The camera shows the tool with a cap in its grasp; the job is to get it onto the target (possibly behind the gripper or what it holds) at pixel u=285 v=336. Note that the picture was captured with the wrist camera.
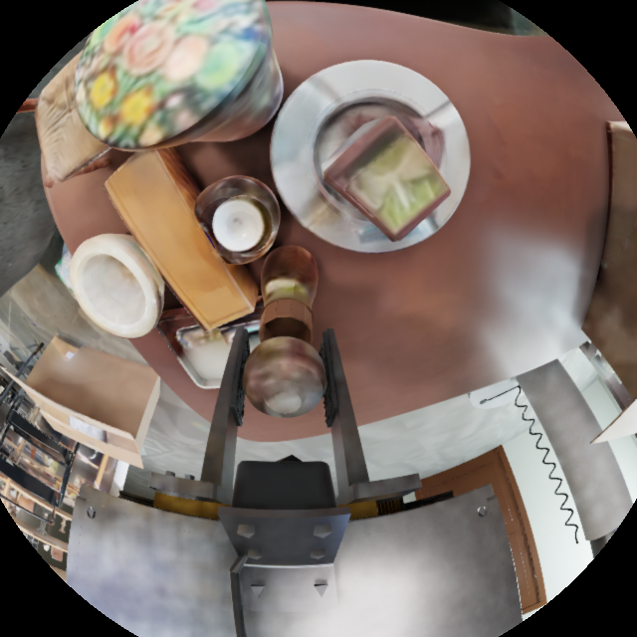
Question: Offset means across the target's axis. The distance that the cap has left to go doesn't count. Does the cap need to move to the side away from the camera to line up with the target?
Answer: Yes

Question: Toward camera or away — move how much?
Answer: 7.8 mm away from the camera.

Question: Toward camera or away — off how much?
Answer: 7.8 mm toward the camera.

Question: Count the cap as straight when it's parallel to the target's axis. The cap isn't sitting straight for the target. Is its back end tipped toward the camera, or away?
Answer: Toward

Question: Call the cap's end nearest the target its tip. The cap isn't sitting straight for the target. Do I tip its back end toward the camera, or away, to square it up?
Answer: Away

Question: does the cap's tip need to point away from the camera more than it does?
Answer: no
